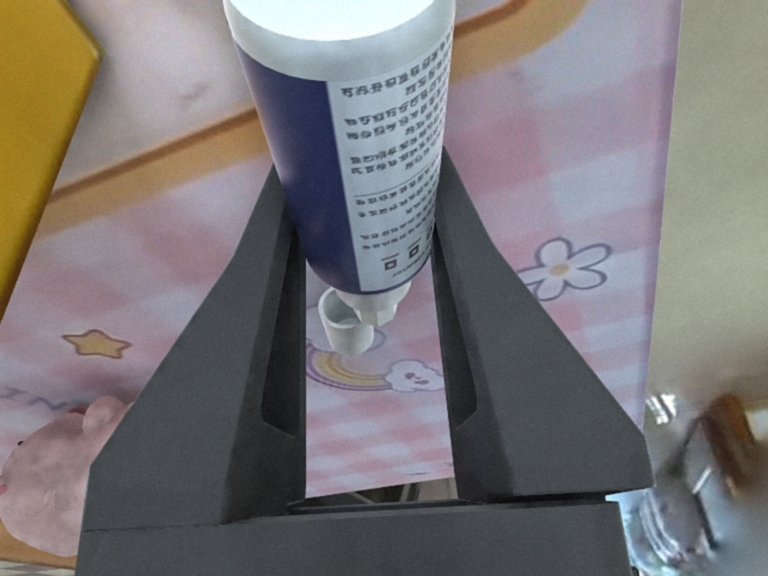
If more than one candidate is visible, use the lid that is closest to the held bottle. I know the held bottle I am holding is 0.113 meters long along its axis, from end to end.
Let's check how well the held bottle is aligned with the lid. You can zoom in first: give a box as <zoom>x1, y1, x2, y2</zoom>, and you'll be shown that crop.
<zoom>270, 180, 500, 410</zoom>
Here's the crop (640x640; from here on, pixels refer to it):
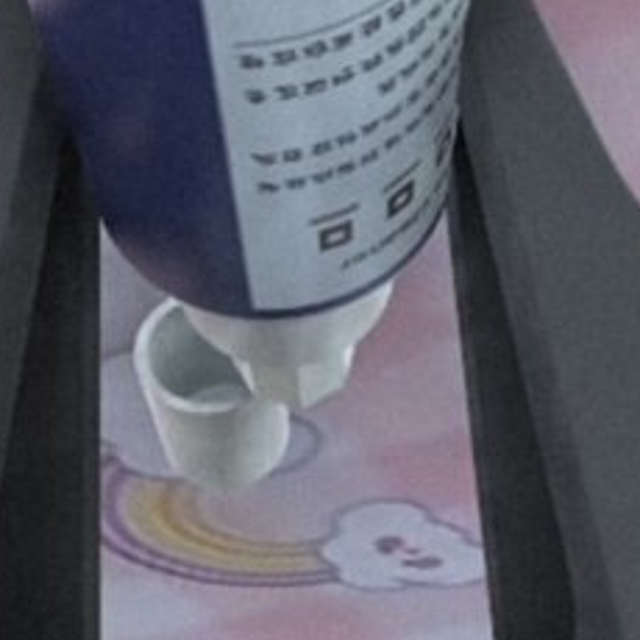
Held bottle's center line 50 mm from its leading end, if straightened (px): (261, 45)
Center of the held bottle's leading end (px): (294, 351)
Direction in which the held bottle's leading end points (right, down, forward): [0.03, 0.43, 0.90]

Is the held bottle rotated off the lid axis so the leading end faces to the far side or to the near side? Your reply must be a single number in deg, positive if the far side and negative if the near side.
8.4

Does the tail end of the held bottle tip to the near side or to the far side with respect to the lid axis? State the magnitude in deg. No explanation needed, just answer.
Near side, 8.4 degrees
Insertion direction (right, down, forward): [0.04, 0.56, 0.83]
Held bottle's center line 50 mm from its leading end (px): (267, 113)
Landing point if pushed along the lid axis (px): (299, 399)
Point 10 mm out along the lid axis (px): (200, 302)
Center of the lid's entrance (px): (209, 348)

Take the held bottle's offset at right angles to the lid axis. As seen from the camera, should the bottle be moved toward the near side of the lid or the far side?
far

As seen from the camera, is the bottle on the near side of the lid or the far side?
near
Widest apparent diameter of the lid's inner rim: 126 px
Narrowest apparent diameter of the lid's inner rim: 105 px
